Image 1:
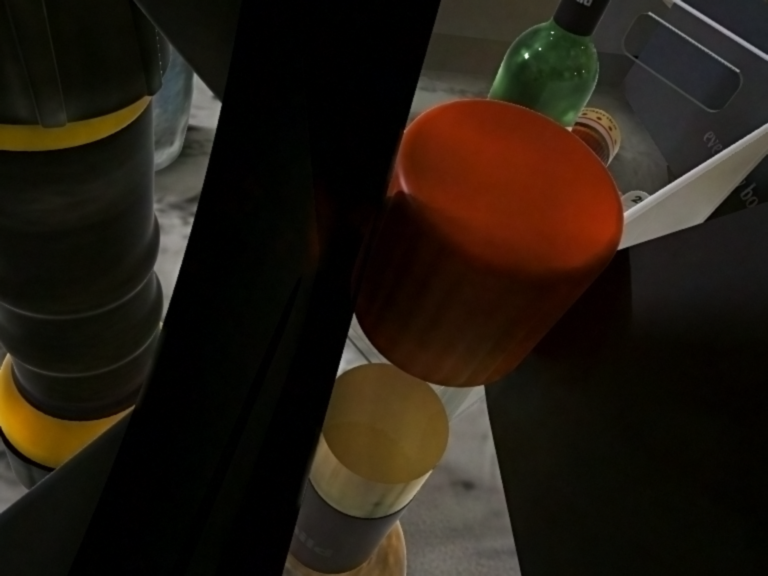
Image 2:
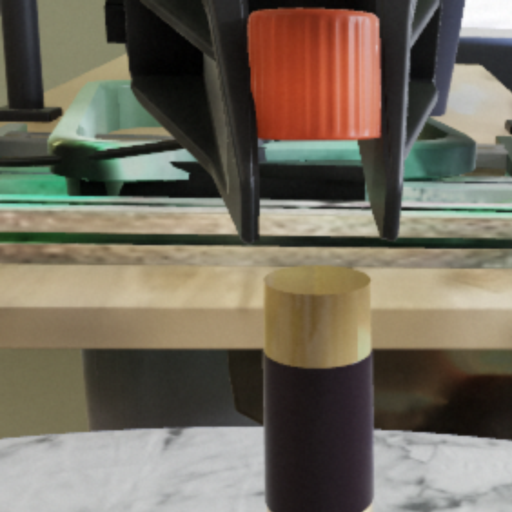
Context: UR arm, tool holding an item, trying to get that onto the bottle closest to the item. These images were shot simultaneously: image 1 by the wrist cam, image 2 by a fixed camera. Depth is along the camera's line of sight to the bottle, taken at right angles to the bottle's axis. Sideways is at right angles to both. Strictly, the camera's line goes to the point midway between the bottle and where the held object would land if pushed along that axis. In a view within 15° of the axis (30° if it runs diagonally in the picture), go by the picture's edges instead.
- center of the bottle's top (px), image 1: [385, 419]
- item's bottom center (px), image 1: [444, 299]
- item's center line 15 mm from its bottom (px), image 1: [489, 222]
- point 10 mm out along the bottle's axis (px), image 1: [402, 387]
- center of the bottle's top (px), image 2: [317, 278]
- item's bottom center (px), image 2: [316, 137]
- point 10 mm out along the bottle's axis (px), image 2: [317, 228]
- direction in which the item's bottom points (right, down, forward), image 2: [0.00, 0.98, 0.18]
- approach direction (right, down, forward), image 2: [-0.04, 0.96, 0.26]
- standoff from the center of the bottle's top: 27.7 mm
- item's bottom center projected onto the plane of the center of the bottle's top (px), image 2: [317, 282]
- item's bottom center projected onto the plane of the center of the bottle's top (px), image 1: [389, 406]
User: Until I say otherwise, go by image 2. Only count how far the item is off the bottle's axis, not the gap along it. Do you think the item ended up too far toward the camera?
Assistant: Yes
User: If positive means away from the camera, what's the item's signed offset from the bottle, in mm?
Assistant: -2.4 mm
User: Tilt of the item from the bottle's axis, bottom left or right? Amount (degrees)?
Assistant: 1° right
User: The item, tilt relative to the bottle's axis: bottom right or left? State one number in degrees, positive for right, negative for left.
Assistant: 1
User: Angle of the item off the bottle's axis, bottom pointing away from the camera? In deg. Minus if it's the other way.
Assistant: -5
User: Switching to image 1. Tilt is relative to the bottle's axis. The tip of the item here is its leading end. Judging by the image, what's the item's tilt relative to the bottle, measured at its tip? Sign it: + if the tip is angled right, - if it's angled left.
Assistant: -2°
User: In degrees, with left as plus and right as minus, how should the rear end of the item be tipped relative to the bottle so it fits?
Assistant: +2°
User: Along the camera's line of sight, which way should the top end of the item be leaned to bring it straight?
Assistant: Away from the camera
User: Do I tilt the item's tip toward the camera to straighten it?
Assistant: Yes.
